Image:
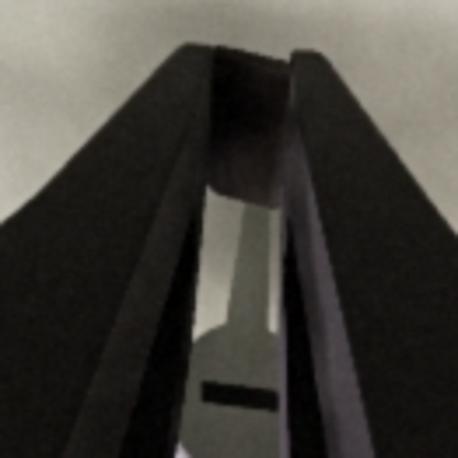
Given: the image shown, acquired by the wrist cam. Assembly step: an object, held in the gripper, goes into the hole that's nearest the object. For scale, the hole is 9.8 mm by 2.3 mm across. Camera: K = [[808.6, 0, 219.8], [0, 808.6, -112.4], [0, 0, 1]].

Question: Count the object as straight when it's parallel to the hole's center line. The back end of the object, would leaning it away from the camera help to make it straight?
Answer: No

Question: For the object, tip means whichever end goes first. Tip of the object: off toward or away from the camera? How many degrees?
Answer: Toward, 7°

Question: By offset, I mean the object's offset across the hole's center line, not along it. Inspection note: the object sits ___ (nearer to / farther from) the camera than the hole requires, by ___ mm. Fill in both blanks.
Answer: Farther from, 9.3 mm

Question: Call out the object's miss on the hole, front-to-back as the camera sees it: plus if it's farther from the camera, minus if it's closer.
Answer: +9.3 mm

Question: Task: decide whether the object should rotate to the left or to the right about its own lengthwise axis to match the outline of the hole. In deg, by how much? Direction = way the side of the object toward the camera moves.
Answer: 13° right

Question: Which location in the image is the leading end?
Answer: (245, 197)

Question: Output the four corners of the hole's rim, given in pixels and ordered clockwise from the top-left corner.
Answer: (201, 380), (281, 391), (280, 412), (198, 401)

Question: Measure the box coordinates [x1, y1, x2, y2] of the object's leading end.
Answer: [207, 181, 285, 213]

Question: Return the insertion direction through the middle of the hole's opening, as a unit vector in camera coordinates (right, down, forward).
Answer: [0.01, 0.78, 0.62]

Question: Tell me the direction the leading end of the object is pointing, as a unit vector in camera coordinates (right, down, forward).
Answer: [0.00, 0.86, 0.52]

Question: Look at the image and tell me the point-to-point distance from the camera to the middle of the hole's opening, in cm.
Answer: 11.5 cm

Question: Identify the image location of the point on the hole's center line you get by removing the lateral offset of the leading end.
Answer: (241, 284)
